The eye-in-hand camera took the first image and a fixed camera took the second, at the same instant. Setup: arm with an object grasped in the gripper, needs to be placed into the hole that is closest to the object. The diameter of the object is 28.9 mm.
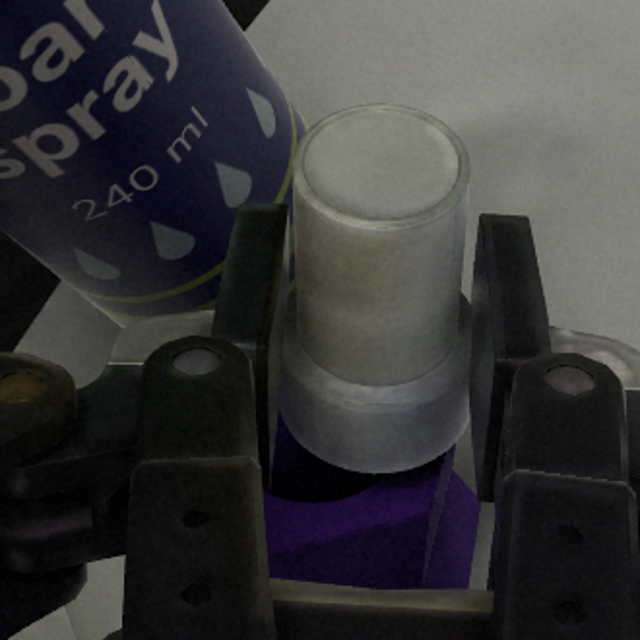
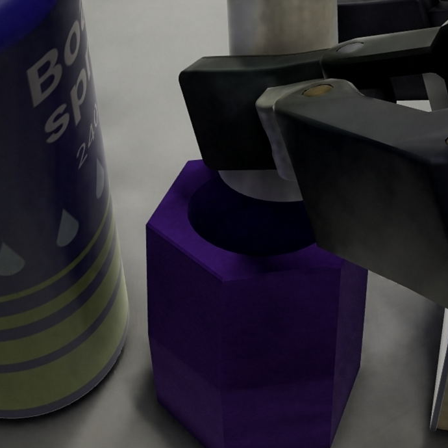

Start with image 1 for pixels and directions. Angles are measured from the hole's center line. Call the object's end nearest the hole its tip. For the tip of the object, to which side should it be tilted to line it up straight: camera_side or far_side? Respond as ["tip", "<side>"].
["tip", "far_side"]
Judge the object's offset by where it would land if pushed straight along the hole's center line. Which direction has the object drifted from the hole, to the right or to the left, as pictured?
It has drifted to the right.
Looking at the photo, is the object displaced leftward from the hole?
No
